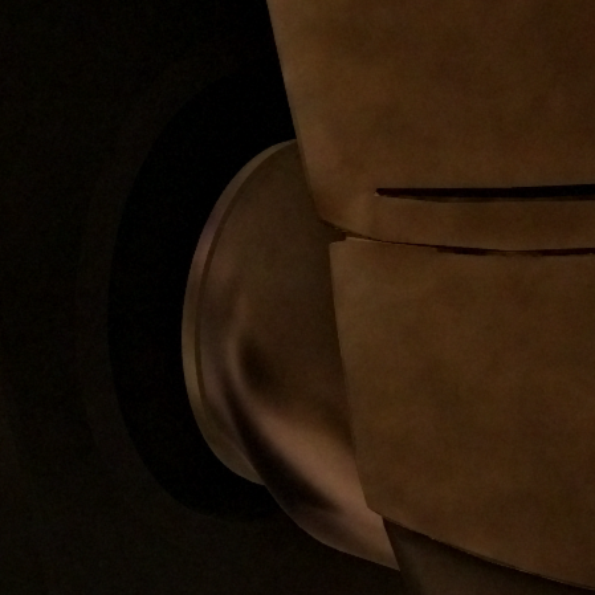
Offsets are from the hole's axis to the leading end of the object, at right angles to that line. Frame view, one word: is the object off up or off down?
down
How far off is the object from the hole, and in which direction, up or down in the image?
2 mm down
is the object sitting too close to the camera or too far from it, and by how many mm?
too far from the camera, 5 mm
